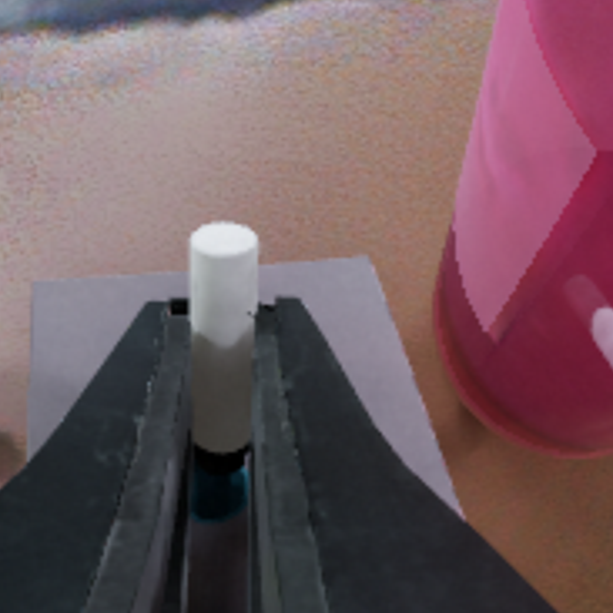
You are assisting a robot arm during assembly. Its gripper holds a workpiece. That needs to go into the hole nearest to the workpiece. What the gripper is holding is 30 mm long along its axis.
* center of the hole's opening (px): (214, 489)
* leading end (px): (219, 469)
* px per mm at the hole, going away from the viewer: 6.8
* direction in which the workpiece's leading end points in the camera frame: [0.00, 0.94, 0.35]
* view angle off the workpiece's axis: 47°
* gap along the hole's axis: 7.0 mm
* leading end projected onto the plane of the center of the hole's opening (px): (218, 502)
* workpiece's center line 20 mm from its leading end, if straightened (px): (222, 354)
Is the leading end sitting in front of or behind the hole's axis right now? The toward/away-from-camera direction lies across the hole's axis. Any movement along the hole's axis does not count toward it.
in front
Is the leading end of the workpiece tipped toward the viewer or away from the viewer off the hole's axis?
toward
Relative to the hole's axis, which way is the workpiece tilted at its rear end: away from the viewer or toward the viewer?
away
